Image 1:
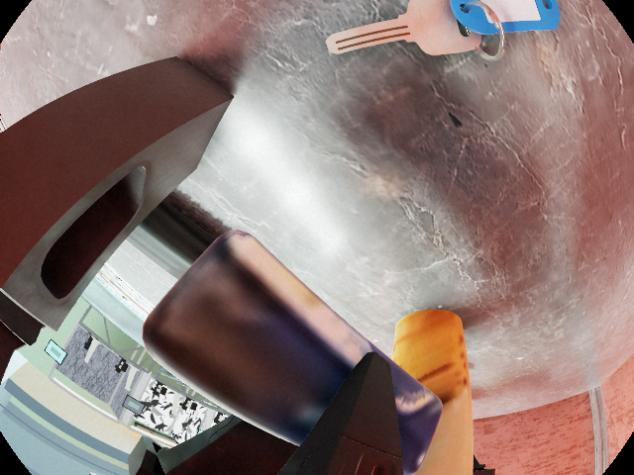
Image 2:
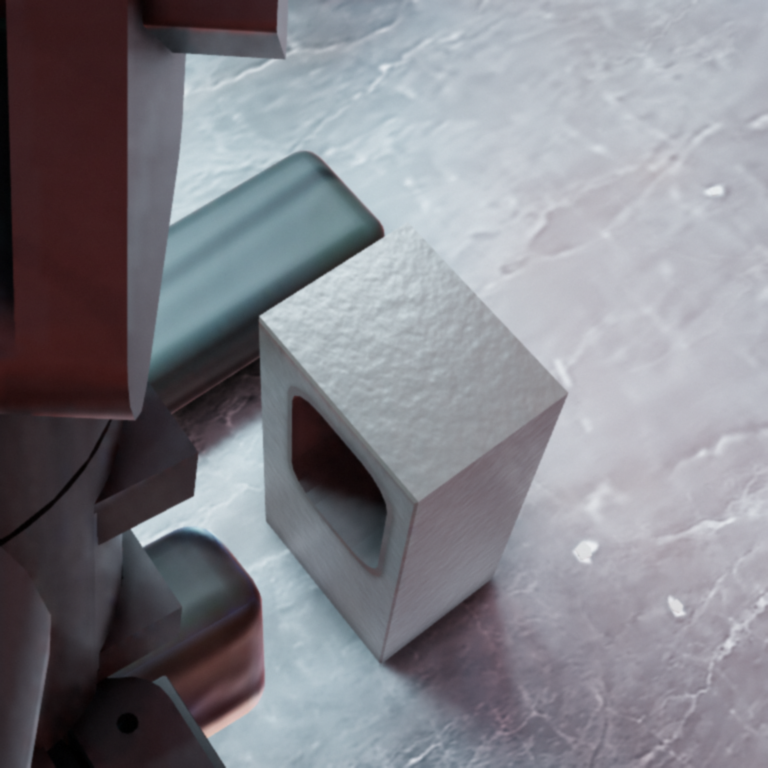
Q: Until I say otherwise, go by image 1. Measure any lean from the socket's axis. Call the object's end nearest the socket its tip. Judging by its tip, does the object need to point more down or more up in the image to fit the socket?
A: down
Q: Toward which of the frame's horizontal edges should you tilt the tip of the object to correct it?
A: Toward the bottom edge
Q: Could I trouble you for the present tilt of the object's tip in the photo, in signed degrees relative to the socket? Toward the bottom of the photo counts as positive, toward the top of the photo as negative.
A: -9°
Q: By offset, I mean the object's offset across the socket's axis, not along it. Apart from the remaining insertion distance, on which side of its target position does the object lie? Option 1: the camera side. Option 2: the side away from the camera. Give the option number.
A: 1
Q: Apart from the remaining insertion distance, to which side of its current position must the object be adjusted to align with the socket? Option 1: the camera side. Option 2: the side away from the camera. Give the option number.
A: 2
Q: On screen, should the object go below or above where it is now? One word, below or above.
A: below
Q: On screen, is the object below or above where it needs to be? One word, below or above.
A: above
